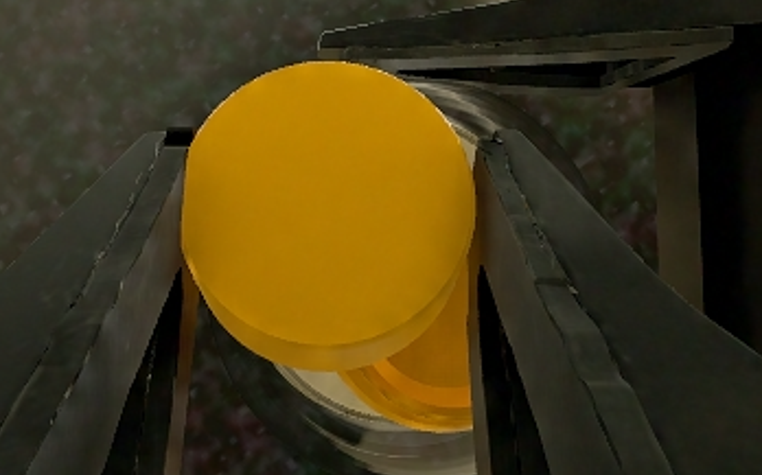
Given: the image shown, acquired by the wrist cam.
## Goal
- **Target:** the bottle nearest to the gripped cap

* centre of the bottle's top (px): (453, 302)
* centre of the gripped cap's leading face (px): (327, 228)
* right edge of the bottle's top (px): (566, 302)
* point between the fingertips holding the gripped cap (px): (333, 178)
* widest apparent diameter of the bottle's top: 236 px
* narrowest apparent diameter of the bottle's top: 224 px
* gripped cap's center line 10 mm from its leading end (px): (326, 201)
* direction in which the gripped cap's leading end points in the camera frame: [-0.02, 0.45, 0.89]
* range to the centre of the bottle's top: 11.2 cm
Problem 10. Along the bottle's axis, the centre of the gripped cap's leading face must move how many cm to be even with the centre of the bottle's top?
Unclear when looking along the axis: roughly 0.2 to 1.4 cm. A side view would settle it.
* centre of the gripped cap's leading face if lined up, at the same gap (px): (458, 306)
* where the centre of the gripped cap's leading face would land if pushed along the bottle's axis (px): (328, 229)
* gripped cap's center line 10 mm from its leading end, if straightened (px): (325, 227)
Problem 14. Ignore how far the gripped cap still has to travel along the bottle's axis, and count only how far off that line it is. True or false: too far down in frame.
False
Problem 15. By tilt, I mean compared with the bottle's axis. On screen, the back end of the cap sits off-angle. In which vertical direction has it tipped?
Up
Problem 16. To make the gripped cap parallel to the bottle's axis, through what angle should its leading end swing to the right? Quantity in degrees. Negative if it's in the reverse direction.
0.3
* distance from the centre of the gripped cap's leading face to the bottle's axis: 1.6 cm
